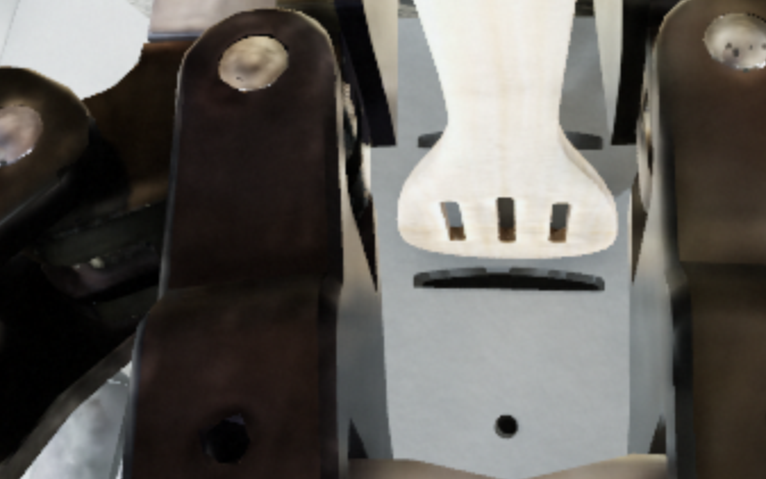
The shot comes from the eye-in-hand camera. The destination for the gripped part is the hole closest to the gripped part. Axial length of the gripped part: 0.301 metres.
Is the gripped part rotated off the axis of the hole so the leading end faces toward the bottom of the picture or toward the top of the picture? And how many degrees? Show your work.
Leading end at x=507, y=252
50 mm back along its center line: x=506, y=216
If it were straight, that would be at x=502, y=229
The difference has a component of 13.5 px toward the top of the picture
At about 3.91 px/mm, that's 13.5 / 3.91 = 3.5 mm
Its tail end leans asin(3.5 / 50) = 4° that way, so its leading end points toward the bottom of the picture
Final answer: Down, 4°

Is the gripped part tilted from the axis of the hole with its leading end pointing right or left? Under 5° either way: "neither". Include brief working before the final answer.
Leading end at x=507, y=252
50 mm back along its center line: x=506, y=216
If it were straight, that would be at x=502, y=229
The difference has a component of 4.0 px right
At about 3.95 px/mm, that's 4.0 / 3.95 = 1.0 mm
Its tail end leans asin(1.0 / 50) = 1° that way, so its leading end points left
Final answer: neither

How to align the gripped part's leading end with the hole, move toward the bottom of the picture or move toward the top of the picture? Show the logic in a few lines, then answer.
Leading end at x=507, y=252, hole at x=507, y=278
Gap along the axis ≈ 1.4 mm
Pushed straight in, it lands at x=508, y=253
Its miss has a component of 25.0 px toward the top of the picture
Scale that way ≈ 3.33 px/mm
Offset = 25.0 / 3.33 = 7.5 mm
Final answer: Down
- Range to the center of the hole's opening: 31.2 cm
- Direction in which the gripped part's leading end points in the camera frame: [0.08, 0.29, 0.95]
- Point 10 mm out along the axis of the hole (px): x=507, y=274
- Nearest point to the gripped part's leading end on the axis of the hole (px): x=507, y=277
